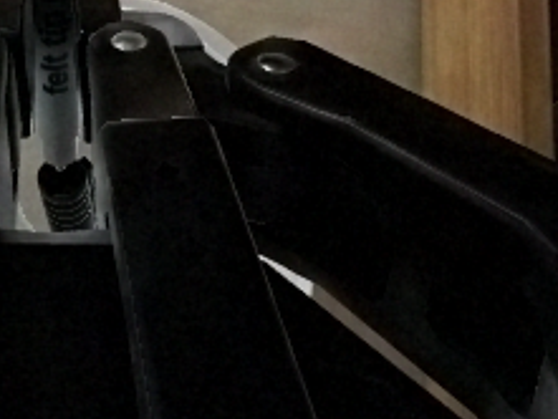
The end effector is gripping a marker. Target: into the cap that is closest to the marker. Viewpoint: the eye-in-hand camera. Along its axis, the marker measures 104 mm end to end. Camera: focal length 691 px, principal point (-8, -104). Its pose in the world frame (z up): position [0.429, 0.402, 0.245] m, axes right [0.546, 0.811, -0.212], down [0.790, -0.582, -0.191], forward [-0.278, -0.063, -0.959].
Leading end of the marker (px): (60, 168)
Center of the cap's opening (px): (61, 175)
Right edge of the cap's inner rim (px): (82, 170)
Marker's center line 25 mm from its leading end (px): (56, 101)
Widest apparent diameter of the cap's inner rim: 44 px
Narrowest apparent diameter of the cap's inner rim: 38 px
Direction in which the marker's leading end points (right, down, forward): [0.09, 0.83, 0.56]
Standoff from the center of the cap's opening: 2.8 mm
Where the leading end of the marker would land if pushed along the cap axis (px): (61, 175)
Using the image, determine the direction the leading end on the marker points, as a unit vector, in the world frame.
[0.54, -0.45, -0.71]
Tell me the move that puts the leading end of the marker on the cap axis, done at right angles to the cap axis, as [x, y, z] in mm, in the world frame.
[0.0, -0.1, 0.1]
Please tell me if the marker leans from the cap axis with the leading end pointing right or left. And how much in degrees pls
6° left
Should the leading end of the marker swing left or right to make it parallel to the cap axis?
Right
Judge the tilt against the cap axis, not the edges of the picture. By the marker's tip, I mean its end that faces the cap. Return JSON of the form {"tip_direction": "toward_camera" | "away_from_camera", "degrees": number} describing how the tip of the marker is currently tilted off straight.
{"tip_direction": "away_from_camera", "degrees": 2}
